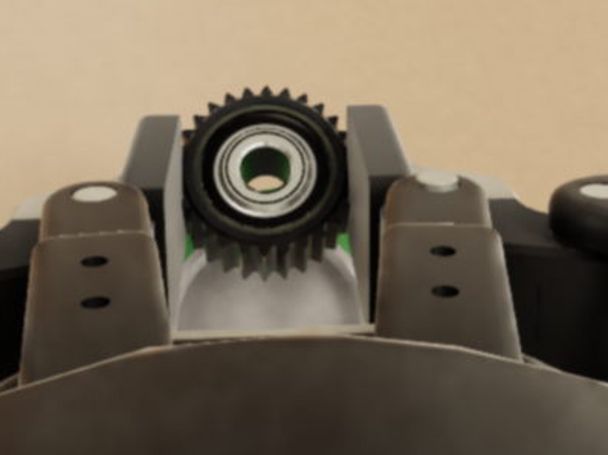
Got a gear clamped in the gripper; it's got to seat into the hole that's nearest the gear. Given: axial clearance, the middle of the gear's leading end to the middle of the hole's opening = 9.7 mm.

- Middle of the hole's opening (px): [269, 319]
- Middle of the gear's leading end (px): [265, 198]
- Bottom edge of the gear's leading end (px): [263, 283]
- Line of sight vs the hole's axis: 11 deg
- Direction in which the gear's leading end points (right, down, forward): [-0.06, 0.46, 0.89]
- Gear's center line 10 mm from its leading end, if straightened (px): [266, 179]
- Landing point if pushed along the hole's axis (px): [265, 214]

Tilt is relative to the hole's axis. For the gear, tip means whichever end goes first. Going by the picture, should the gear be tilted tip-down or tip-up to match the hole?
tip-up

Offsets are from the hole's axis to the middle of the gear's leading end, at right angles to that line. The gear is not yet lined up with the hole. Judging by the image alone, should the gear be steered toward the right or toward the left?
Toward the right

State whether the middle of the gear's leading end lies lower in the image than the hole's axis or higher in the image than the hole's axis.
Higher

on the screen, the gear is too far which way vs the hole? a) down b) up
b
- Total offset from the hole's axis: 17.7 mm
